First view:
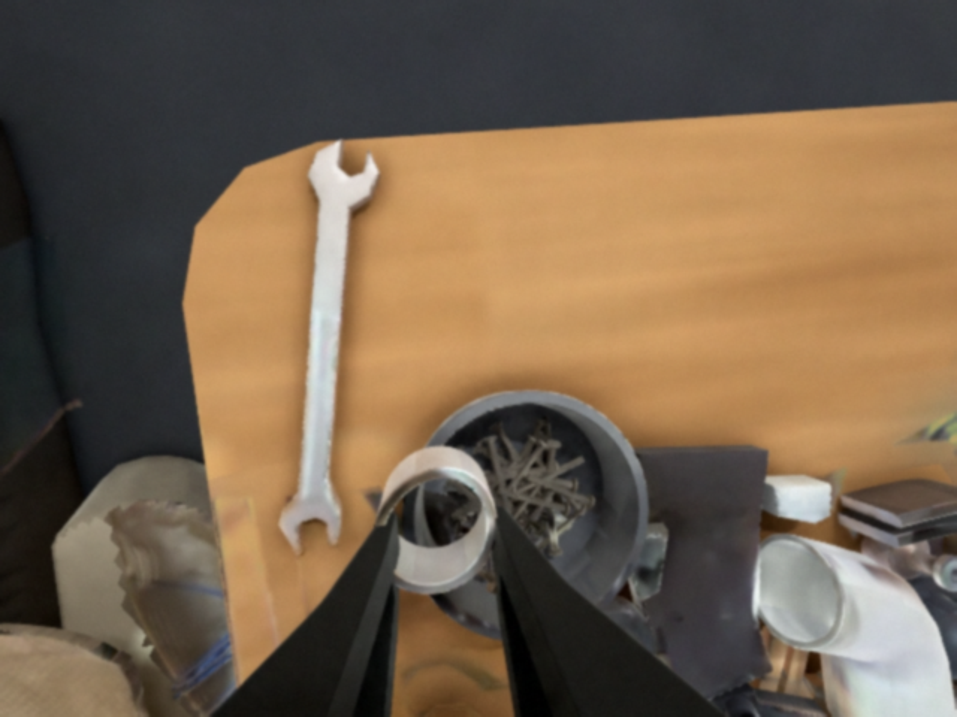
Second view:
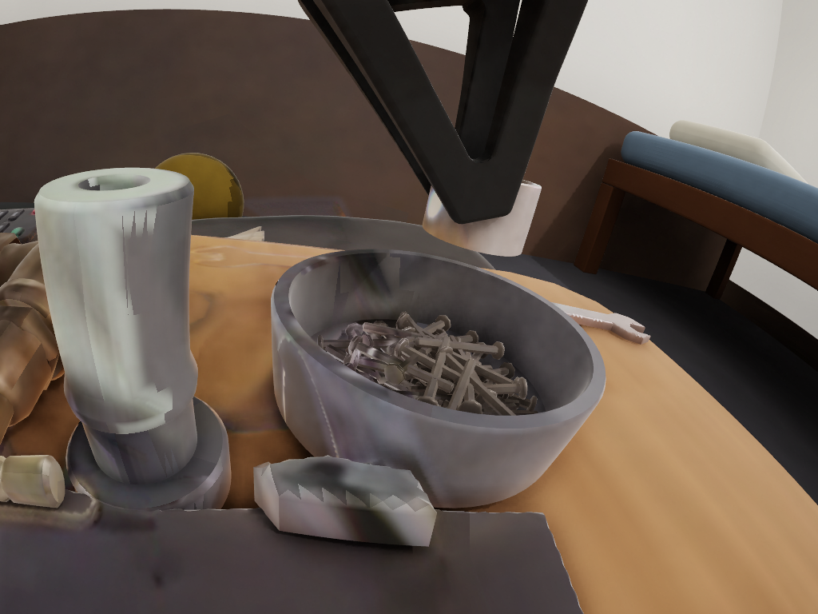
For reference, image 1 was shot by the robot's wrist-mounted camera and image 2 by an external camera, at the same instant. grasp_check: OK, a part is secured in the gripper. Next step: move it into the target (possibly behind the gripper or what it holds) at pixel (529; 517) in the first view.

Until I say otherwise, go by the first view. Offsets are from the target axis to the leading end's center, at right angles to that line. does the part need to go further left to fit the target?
no
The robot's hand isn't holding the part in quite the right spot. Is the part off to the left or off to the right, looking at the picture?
It's off to the left.
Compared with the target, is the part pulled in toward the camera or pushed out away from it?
Pulled in
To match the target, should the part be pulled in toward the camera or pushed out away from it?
Pushed out
